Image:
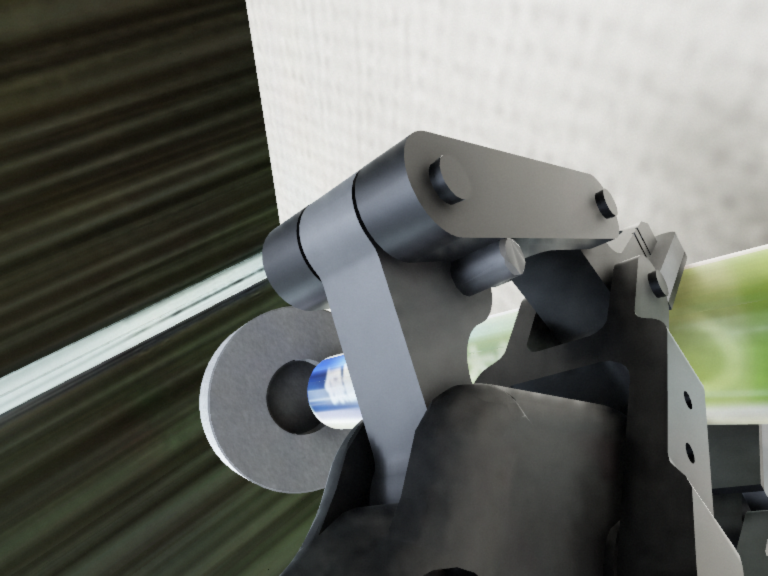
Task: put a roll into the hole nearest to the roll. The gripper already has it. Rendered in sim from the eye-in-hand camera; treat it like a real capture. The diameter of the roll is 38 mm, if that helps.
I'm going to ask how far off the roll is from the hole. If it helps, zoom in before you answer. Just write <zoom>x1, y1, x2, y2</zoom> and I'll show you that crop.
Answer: <zoom>230, 250, 490, 510</zoom>
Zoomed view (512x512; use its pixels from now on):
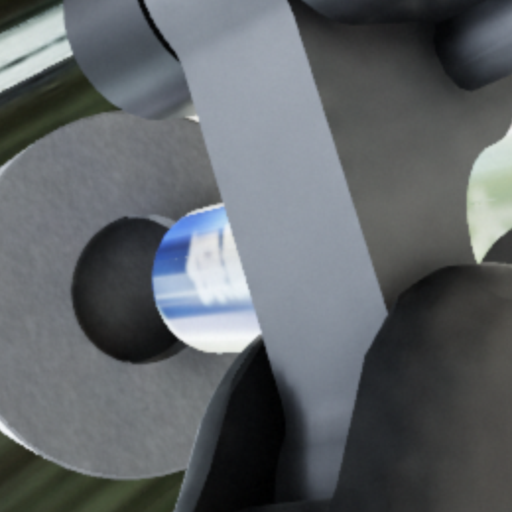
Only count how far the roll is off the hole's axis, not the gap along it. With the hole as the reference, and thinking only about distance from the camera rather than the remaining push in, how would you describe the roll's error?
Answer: Further from the camera than the target
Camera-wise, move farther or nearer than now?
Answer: Nearer
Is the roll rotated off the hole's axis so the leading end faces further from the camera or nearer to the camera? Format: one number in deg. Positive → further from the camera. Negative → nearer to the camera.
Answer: -7
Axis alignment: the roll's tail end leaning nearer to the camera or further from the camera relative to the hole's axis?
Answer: further
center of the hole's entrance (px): (144, 287)
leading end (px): (215, 279)
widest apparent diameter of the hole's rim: 150 px
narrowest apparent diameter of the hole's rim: 141 px
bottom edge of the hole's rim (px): (147, 363)
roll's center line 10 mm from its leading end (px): (233, 276)
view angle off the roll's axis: 28°
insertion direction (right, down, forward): [-0.42, 0.19, 0.89]
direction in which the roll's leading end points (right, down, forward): [-0.53, 0.22, 0.82]
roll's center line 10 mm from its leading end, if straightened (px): (228, 278)
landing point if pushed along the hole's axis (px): (208, 279)
